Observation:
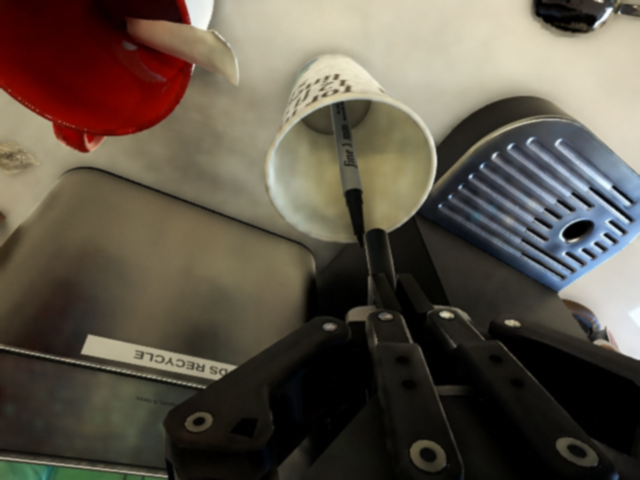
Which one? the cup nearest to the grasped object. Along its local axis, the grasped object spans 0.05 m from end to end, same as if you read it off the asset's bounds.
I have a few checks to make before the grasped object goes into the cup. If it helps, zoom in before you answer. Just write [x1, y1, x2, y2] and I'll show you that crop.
[210, 10, 590, 390]
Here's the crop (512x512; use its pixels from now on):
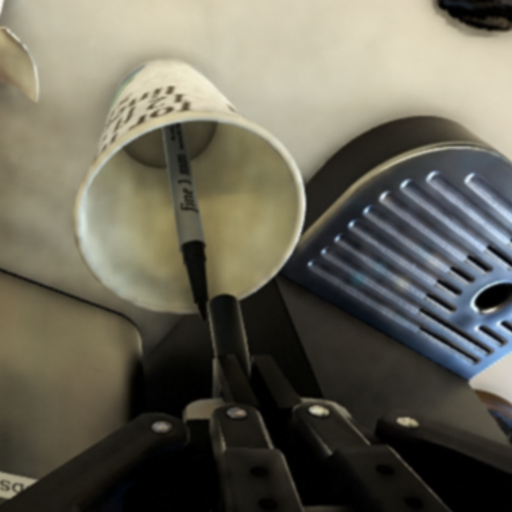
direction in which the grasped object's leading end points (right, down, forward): [-0.01, -0.67, 0.74]

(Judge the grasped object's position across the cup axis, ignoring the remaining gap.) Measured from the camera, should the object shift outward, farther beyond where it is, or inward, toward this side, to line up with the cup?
Inward

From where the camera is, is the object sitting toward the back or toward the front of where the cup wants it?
back

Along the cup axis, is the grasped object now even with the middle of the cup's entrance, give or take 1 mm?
no
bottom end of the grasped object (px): (223, 305)
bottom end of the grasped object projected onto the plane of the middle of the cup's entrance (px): (215, 275)

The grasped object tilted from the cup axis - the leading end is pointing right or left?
right

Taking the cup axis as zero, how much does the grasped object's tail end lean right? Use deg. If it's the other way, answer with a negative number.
-3
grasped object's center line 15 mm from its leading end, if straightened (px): (230, 332)

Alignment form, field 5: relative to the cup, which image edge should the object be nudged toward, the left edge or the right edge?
Left edge

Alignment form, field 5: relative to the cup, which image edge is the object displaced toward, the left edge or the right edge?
Right edge
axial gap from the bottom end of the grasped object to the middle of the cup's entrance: 19.6 mm
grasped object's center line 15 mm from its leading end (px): (228, 333)
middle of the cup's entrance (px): (189, 229)
